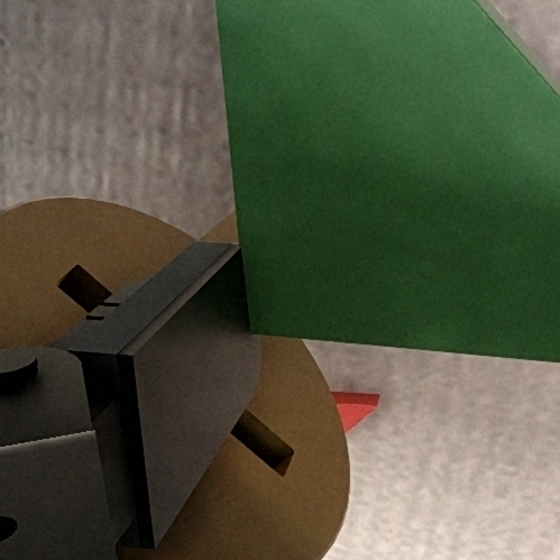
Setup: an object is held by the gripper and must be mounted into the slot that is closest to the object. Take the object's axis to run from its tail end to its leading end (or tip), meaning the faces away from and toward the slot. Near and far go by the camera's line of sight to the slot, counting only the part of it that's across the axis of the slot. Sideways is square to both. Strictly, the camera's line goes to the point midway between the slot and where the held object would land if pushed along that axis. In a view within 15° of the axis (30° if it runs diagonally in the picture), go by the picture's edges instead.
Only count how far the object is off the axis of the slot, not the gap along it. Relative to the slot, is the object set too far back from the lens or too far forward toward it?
Too far forward toward the lens, 3.6 mm.

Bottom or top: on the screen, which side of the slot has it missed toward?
bottom

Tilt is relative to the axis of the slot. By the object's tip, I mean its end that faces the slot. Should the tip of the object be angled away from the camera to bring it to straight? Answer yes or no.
no

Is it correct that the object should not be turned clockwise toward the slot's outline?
No

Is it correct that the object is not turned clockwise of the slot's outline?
Yes

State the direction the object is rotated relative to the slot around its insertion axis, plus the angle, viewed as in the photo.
counterclockwise, 2°

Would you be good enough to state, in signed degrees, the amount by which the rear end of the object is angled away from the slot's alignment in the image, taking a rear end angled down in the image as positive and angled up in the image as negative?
+2°

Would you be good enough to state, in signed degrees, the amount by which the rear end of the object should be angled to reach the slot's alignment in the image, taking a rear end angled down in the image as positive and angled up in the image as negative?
-2°
